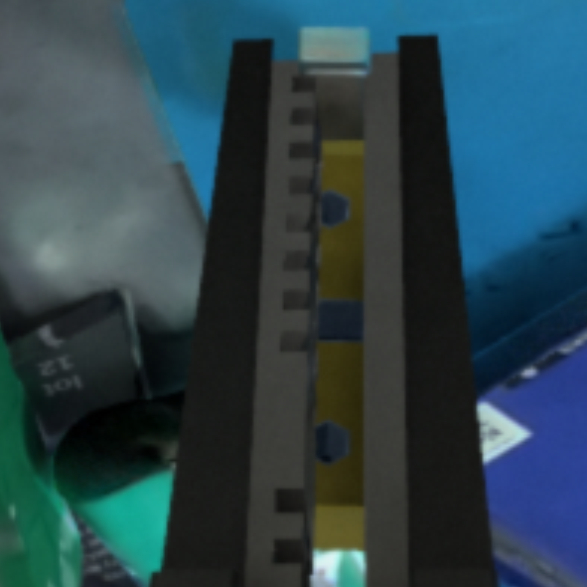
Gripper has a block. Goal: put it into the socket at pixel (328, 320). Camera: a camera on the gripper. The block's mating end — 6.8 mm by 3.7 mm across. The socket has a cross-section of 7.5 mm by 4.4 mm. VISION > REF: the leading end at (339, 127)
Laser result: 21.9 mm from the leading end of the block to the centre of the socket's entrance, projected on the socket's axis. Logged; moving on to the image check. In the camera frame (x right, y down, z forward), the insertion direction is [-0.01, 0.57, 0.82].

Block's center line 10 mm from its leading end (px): (341, 62)
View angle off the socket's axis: 29°
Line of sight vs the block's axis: 35°
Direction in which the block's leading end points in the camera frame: [0.00, 0.57, 0.82]
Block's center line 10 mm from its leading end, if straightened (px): (343, 62)
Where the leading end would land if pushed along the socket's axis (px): (332, 249)

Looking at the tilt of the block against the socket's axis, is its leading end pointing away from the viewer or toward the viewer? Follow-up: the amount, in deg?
0°

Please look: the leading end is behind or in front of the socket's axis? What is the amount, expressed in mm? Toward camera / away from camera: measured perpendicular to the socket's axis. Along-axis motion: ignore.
8.4 mm behind

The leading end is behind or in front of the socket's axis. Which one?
Behind

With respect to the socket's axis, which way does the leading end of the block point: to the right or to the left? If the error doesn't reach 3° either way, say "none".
none
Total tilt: 1°
